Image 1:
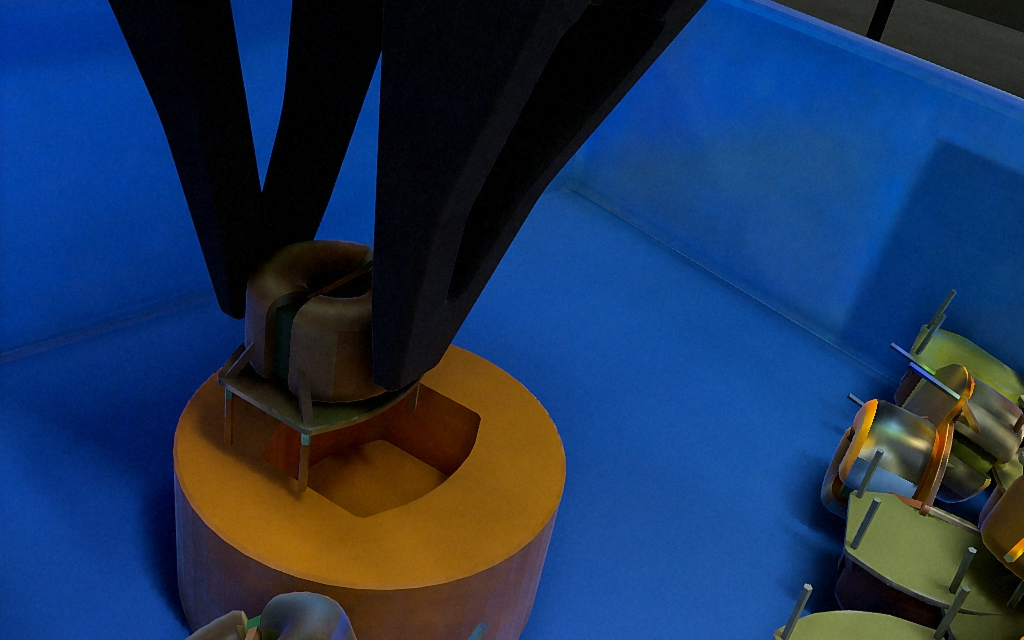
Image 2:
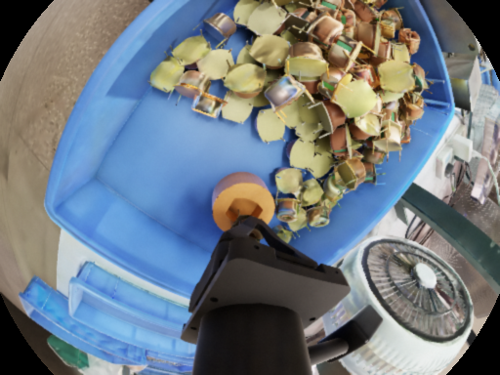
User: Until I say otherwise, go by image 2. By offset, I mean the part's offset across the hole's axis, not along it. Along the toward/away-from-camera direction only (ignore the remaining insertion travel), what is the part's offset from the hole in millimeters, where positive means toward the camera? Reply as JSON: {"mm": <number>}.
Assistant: {"mm": -9.0}
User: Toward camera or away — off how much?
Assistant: 9.0 mm away from the camera.
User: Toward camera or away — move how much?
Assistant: 9.0 mm toward the camera.
